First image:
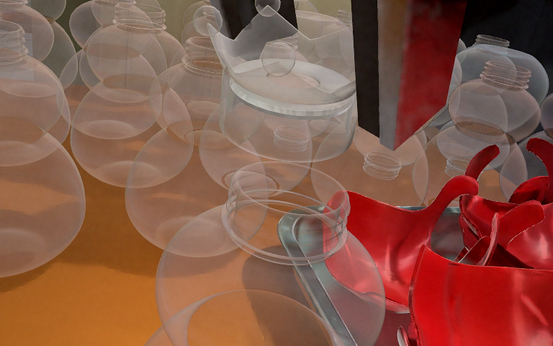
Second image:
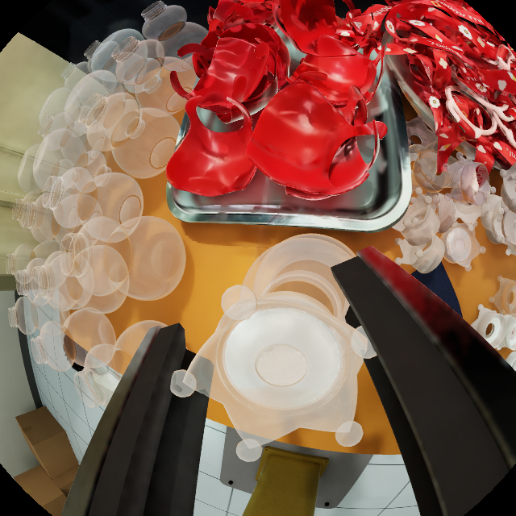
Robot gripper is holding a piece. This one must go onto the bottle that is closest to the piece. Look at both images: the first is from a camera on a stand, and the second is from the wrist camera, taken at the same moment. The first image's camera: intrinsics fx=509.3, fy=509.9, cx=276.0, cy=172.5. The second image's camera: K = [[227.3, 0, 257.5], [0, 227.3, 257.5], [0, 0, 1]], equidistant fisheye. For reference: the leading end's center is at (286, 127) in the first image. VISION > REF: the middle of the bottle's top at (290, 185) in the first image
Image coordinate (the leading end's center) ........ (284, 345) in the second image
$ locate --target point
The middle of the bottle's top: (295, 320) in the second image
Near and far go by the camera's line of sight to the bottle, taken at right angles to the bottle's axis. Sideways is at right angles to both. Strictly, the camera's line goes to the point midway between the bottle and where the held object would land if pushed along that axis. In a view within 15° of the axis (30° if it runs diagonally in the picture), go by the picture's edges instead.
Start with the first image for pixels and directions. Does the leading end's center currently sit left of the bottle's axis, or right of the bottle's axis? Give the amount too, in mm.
left, 4.6 mm
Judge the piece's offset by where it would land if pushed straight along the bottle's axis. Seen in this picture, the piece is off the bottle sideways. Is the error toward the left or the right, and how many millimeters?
Toward the left, 4.6 mm
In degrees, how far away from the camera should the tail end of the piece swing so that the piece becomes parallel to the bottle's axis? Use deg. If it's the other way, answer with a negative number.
+8
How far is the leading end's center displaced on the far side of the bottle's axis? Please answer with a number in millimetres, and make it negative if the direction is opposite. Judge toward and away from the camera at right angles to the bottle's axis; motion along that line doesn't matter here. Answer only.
-1.2
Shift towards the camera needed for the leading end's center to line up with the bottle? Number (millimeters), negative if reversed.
-1.2
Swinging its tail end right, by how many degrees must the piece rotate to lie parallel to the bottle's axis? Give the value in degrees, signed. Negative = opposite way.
+2
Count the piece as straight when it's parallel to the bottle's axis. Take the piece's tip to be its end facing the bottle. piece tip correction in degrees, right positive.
-2
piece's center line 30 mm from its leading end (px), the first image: (301, 24)
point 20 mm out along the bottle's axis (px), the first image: (302, 124)
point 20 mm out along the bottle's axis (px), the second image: (287, 334)
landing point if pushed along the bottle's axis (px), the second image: (292, 330)
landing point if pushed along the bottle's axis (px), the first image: (275, 184)
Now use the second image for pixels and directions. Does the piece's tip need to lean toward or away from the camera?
It needs to lean away from the camera.
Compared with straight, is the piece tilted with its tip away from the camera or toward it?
It's tilted with its tip toward the camera.
